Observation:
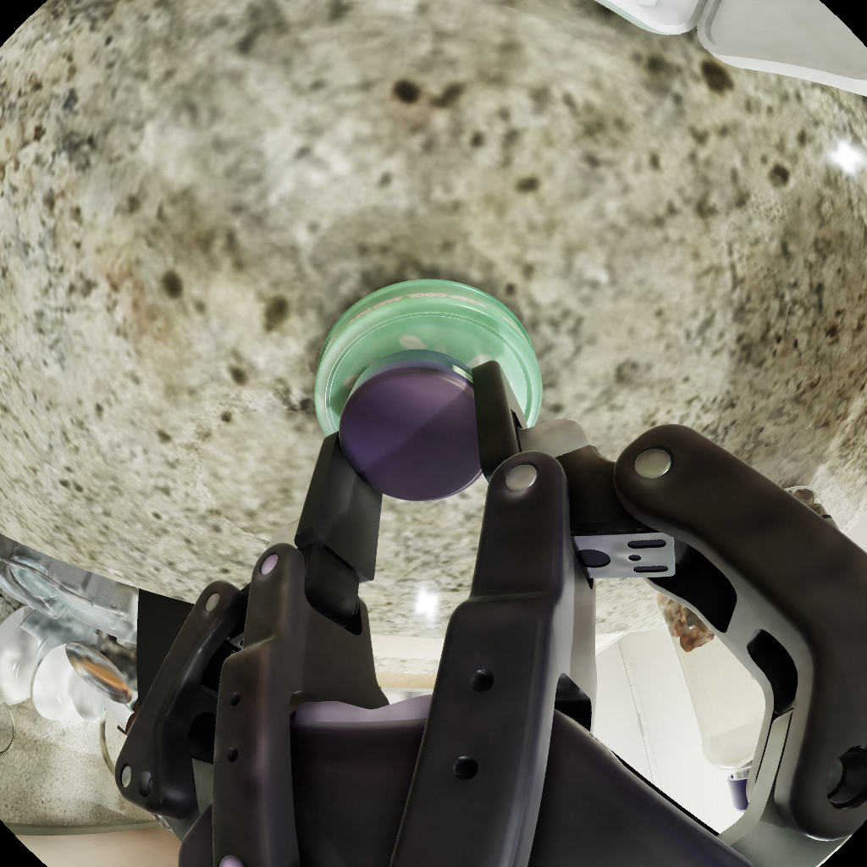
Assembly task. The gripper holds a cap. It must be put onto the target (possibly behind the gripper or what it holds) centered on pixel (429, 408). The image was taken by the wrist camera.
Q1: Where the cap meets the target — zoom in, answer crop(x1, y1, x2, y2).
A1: crop(180, 110, 680, 610)
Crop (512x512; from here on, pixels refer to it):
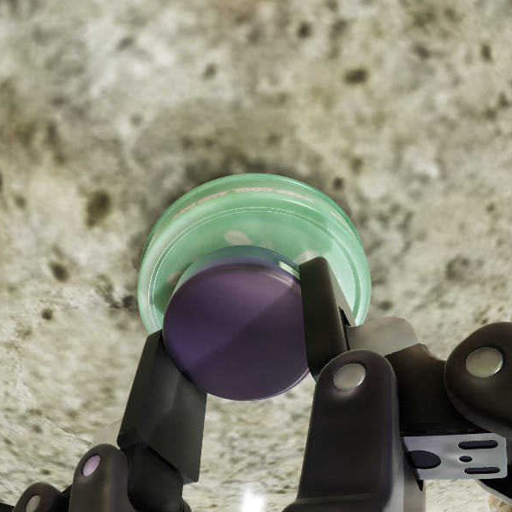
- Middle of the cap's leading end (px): [245, 314]
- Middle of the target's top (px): [255, 305]
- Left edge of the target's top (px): [138, 312]
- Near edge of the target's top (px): [250, 191]
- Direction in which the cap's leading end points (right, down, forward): [0.03, -0.53, 0.85]
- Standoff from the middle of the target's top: 7.3 mm
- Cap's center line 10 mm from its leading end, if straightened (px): [246, 338]
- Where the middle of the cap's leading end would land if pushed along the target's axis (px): [244, 298]
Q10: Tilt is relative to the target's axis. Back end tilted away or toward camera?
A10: toward
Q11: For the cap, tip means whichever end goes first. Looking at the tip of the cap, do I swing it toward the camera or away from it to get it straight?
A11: Toward
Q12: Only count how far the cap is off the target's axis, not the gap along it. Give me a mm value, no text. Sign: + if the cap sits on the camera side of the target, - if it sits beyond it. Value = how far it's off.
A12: 2.7
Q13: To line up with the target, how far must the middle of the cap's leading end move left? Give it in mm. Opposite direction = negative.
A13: -2.8
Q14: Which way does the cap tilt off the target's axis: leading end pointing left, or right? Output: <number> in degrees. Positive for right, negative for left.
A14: 4
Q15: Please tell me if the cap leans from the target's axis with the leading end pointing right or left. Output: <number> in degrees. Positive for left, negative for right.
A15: -4
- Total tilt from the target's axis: 9°
